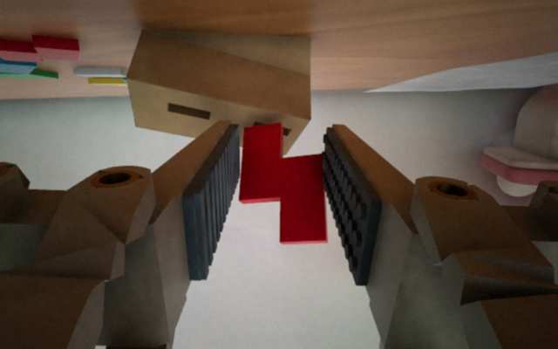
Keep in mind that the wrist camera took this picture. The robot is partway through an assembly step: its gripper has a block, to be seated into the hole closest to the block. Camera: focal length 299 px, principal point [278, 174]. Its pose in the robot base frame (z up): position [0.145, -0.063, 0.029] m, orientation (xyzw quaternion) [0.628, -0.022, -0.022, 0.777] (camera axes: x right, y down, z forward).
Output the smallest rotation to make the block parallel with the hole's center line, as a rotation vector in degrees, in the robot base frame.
[-2, -1, 0]

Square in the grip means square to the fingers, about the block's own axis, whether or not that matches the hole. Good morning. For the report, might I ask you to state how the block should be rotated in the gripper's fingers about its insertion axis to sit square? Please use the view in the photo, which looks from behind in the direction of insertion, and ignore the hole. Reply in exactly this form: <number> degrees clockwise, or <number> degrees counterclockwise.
17 degrees clockwise

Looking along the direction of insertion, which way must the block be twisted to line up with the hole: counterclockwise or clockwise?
clockwise

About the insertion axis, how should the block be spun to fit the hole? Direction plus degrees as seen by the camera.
CW 33°

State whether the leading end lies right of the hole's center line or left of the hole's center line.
Left

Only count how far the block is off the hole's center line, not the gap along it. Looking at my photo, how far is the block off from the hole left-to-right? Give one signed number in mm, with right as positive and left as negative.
-3.2 mm

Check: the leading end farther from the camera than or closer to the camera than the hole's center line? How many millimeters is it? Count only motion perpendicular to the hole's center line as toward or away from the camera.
Closer, 5.8 mm

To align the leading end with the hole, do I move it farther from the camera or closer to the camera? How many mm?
Farther, 5.8 mm

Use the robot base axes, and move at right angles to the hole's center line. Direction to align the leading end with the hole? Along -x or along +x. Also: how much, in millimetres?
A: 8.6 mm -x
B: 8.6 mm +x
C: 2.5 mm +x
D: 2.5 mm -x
C

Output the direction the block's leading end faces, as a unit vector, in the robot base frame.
[-0.01, -0.59, -0.81]
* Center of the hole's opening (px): [271, 129]
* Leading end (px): [263, 127]
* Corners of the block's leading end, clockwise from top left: [243, 127], [280, 122], [283, 128], [248, 133]
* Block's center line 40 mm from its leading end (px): [259, 230]
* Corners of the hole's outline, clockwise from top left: [254, 121], [292, 129], [287, 136], [251, 128]
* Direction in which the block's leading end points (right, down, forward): [0.02, -0.91, 0.41]
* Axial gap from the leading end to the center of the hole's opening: 3.7 mm
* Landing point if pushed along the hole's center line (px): [264, 120]
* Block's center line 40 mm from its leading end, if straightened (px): [257, 228]
